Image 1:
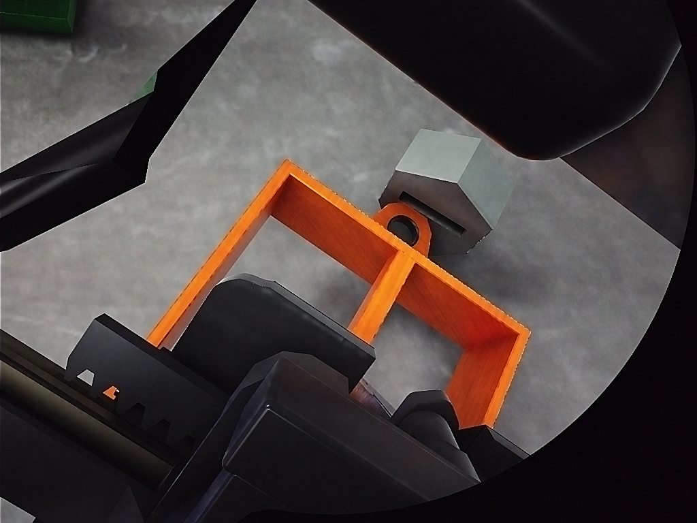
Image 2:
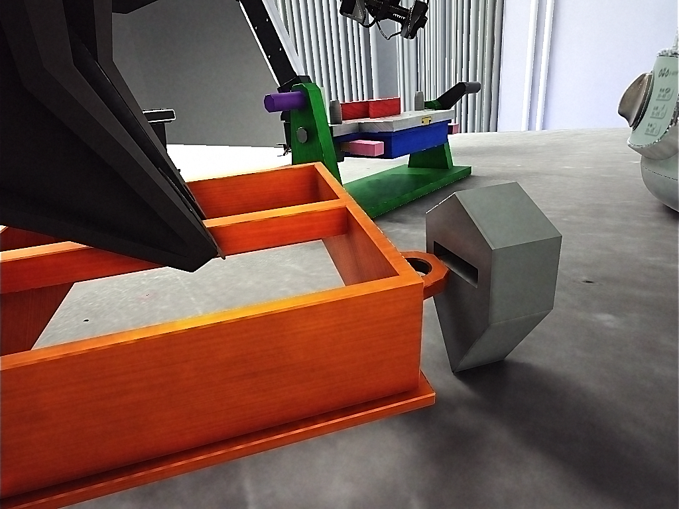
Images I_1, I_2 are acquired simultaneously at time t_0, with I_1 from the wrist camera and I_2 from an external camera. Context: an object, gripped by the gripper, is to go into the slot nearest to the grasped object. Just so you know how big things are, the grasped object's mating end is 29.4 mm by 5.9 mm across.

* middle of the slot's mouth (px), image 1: (432, 214)
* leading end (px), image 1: (412, 212)
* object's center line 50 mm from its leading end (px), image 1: (356, 309)
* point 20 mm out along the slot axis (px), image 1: (411, 251)
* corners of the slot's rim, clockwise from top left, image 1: (403, 190), (467, 230), (460, 237), (398, 198)
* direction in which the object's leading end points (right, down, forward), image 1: [0.48, -0.77, 0.42]
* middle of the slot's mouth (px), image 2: (453, 262)
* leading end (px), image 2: (441, 267)
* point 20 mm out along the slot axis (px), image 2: (401, 272)
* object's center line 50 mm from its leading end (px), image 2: (313, 293)
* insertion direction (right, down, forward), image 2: [0.96, -0.18, 0.19]
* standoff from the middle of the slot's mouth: 1.1 mm
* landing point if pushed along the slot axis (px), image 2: (444, 267)
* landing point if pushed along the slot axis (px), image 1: (414, 210)
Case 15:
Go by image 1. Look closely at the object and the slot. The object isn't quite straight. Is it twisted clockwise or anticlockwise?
clockwise
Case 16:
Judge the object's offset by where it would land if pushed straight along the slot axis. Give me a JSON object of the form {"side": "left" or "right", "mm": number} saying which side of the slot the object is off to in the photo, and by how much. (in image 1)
{"side": "left", "mm": 7.2}
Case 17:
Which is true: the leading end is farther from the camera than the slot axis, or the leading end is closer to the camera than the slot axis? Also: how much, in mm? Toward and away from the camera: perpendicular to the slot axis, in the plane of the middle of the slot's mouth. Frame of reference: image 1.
farther, 4.3 mm
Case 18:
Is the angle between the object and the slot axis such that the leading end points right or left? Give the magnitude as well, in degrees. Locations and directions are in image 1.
0 deg
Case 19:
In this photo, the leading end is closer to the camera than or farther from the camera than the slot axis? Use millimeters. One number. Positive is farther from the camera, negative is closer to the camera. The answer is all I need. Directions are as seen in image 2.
8.3
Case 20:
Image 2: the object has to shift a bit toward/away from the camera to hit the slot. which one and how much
toward, 8.3 mm
